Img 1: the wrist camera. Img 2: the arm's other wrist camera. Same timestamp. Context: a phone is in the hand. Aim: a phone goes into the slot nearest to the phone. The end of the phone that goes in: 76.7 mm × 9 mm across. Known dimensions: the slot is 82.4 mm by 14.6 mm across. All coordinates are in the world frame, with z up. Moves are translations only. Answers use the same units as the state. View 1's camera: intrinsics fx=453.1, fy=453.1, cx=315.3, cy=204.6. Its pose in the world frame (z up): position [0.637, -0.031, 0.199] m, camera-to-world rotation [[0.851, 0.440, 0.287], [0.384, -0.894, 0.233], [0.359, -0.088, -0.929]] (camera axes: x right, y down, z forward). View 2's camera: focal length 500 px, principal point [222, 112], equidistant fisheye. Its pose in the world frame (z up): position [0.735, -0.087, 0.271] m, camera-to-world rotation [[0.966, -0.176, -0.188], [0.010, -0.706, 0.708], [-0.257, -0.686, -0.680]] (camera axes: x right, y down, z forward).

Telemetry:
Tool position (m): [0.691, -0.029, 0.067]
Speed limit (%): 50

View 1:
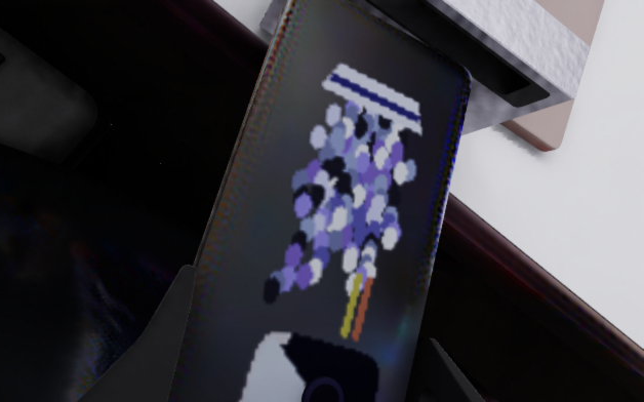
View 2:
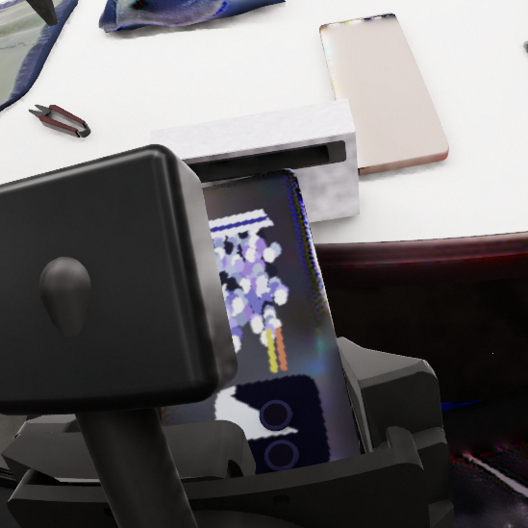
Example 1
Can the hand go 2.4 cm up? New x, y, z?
[0.691, -0.029, 0.091]
